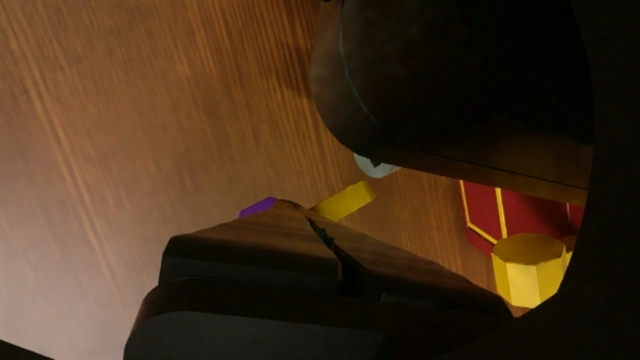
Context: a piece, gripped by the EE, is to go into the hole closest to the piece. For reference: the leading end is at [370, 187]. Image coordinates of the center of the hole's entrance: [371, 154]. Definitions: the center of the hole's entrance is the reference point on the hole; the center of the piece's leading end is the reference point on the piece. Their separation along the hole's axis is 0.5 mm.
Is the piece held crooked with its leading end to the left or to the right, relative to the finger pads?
Right
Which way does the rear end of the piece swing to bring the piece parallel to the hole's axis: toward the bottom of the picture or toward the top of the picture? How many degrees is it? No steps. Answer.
1° up
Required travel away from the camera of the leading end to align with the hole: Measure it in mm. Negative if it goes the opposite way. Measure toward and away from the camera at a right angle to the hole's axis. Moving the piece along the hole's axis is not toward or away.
-7.5
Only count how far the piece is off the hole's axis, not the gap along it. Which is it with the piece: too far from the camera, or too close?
Too far from the camera, 7.5 mm.
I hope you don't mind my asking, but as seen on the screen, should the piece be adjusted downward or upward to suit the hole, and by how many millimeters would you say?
Upward, 10.2 mm
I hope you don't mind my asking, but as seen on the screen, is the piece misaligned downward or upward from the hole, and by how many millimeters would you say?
Downward, 10.2 mm
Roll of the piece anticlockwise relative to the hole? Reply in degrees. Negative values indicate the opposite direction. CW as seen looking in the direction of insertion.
1
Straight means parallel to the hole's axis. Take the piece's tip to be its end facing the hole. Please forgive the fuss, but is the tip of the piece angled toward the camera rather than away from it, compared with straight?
Yes
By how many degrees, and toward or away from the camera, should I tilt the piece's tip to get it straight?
11 degrees, away from the camera.
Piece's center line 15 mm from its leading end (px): [337, 206]
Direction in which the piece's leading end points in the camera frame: [0.80, -0.41, 0.44]
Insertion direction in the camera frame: [0.73, -0.34, 0.59]
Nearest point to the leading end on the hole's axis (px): [370, 154]
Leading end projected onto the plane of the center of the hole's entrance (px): [371, 187]
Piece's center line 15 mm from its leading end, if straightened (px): [340, 204]
